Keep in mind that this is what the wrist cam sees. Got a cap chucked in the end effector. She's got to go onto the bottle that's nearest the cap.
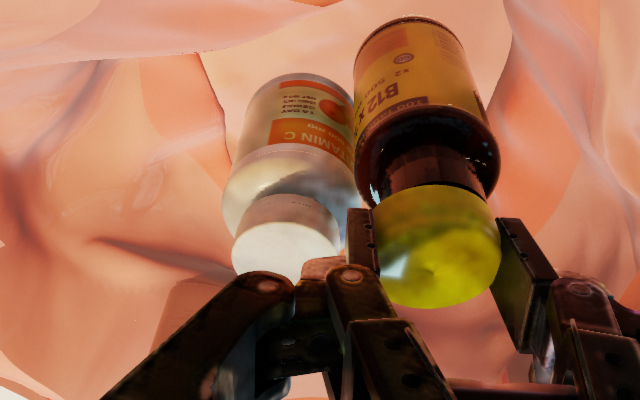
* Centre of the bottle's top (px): (435, 223)
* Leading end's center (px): (427, 233)
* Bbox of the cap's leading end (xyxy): [361, 184, 494, 275]
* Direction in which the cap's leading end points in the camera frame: [0.03, -0.69, 0.72]
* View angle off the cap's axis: 47.6 degrees
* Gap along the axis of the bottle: 3 mm
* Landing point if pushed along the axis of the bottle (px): (426, 226)
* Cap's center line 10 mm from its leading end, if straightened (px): (431, 257)
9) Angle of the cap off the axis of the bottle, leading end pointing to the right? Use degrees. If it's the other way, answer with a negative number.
0.0
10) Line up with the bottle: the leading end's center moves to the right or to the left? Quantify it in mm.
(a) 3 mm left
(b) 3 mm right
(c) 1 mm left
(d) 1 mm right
b
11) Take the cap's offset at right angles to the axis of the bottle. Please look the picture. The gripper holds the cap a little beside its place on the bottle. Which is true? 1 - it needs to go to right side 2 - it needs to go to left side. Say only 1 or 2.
1
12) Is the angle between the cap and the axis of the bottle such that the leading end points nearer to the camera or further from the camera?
Nearer
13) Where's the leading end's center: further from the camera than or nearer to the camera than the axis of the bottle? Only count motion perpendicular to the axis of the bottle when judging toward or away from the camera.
Further
